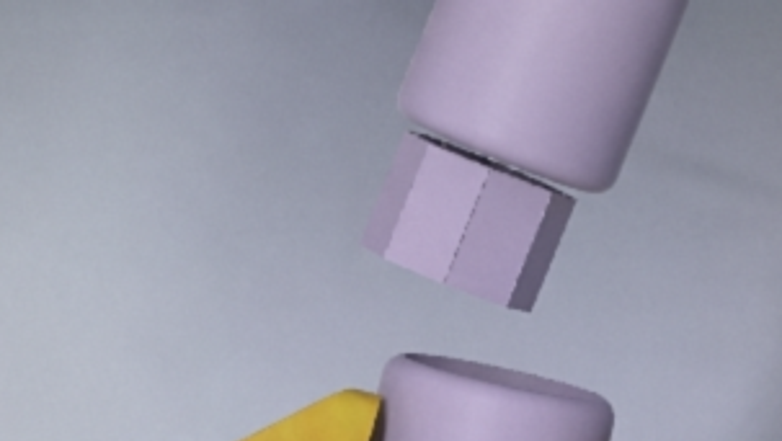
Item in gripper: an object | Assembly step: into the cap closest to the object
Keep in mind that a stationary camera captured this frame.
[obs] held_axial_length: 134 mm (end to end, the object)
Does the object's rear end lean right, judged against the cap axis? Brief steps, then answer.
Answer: Leading end at (445, 278)
20 mm back along its center line: (527, 76)
If it were straight, that would be at (492, 65)
The difference has a component of 36.8 px right
At about 10.95 px/mm, that's 36.8 / 10.95 = 3.4 mm
Its rear end leans asin(3.4 / 20) = 10° that way, so its leading end points left
So: yes
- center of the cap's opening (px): (502, 376)
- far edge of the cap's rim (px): (503, 368)
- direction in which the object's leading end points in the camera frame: [-0.37, 0.92, 0.12]
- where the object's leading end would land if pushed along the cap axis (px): (428, 353)
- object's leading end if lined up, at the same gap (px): (519, 301)
